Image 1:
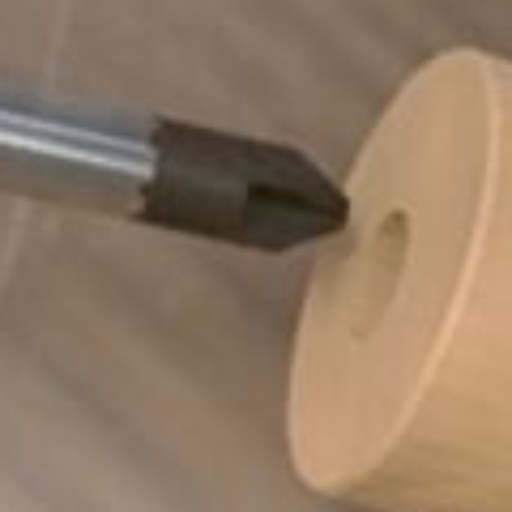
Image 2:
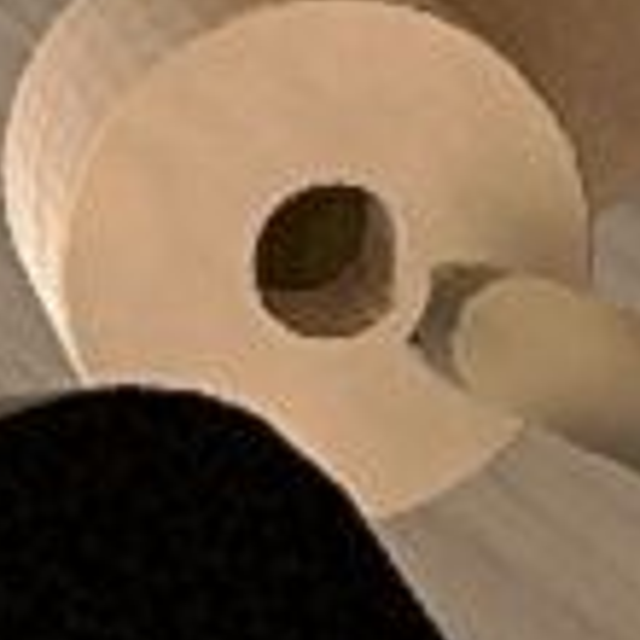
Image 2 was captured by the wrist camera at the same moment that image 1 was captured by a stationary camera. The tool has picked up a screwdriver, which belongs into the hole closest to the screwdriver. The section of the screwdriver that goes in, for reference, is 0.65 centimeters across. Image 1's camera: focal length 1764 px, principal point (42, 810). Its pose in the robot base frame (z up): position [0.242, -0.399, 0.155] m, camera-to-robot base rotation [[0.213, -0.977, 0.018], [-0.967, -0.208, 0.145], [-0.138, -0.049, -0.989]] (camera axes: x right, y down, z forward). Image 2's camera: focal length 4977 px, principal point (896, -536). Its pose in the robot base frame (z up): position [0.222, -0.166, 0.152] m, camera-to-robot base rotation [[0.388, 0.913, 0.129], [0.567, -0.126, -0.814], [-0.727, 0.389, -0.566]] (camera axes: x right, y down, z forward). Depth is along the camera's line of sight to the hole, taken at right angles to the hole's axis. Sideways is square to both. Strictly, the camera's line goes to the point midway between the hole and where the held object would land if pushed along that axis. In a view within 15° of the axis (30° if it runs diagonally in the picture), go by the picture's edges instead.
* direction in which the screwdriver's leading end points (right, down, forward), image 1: [0.98, 0.18, 0.11]
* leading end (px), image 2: (445, 313)
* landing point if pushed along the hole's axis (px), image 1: (367, 221)
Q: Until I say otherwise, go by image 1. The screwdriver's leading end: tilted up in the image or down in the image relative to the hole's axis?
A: up
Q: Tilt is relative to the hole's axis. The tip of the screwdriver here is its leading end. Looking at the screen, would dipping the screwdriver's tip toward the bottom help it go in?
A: Yes
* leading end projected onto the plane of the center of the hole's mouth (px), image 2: (440, 307)
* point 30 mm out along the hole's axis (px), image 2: (431, 379)
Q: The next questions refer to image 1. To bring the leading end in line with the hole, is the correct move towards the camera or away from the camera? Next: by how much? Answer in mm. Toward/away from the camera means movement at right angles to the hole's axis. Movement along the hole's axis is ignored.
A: towards, 6 mm
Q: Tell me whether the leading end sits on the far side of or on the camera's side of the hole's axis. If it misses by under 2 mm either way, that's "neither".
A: far side
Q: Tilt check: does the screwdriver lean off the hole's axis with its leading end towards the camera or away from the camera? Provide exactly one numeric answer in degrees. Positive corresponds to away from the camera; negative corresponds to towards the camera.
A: -5
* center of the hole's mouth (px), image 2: (331, 261)
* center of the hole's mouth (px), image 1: (378, 276)
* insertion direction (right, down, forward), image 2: [-0.26, -0.02, 0.96]
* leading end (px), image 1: (345, 215)
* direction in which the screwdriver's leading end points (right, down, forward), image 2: [-0.35, 0.05, 0.94]
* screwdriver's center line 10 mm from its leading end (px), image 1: (196, 181)
